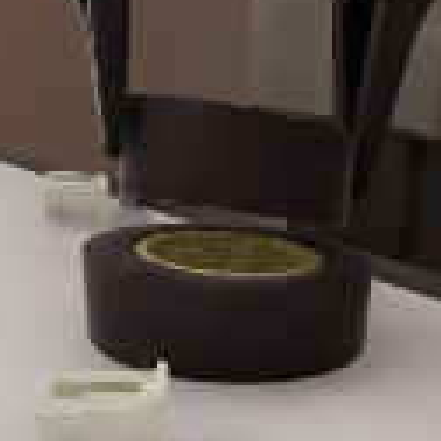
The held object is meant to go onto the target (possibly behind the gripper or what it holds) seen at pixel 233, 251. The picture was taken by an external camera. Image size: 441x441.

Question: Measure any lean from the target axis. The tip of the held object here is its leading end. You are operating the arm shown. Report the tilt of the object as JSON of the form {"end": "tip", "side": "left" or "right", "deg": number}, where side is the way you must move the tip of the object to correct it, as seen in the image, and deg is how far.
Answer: {"end": "tip", "side": "right", "deg": 4}
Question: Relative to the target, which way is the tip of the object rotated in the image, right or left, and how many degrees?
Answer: Left, 4 degrees
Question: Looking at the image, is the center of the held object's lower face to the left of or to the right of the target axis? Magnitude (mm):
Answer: 0.5 mm right
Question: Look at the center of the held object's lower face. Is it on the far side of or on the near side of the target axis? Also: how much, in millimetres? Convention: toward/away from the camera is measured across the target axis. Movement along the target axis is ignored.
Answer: Hard to tell from this view: probably between 6.0 mm to the near side and 9.0 mm to the far side. I'd look again from closer, or from another side.
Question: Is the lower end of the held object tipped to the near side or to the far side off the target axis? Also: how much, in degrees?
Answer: 10° to the near side
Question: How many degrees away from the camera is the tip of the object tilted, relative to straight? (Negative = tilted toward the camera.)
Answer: -10°
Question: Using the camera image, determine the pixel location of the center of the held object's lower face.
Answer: (236, 212)
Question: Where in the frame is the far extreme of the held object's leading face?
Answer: (235, 211)
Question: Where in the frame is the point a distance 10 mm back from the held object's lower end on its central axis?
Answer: (241, 164)
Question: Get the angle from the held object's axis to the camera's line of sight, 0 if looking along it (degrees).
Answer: 90
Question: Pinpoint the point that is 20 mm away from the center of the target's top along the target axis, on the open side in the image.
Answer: (235, 155)
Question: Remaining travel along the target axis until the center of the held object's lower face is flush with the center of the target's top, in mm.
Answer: 7.8 mm
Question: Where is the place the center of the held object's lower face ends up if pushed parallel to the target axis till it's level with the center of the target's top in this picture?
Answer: (236, 247)
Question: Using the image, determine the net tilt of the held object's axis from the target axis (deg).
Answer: 11
